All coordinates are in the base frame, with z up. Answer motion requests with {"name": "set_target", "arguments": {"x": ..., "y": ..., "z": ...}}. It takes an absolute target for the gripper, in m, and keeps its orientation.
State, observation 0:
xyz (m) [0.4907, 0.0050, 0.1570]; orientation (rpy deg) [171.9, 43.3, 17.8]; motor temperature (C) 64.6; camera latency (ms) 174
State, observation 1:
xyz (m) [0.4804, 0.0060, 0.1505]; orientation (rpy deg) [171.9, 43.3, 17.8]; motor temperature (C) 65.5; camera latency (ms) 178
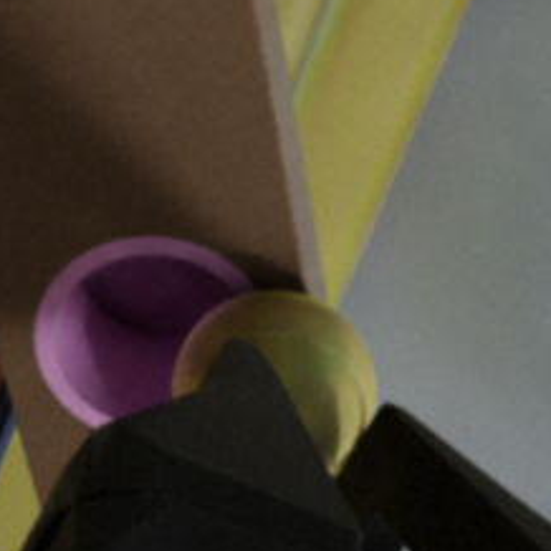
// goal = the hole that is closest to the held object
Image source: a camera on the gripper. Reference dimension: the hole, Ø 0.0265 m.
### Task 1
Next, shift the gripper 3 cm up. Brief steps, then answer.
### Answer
Now at [0.4804, 0.0060, 0.1505]
Move by [0.0000, 0.0000, 0.0300]
x: 0.4804 + 0.0000 = 0.4804
y: 0.0060 + 0.0000 = 0.0060
z: 0.1505 + 0.0300 = 0.1805
So: {"name": "set_target", "arguments": {"x": 0.4804, "y": 0.0060, "z": 0.1805}}
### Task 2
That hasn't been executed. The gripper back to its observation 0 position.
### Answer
{"name": "set_target", "arguments": {"x": 0.4907, "y": 0.0050, "z": 0.1570}}
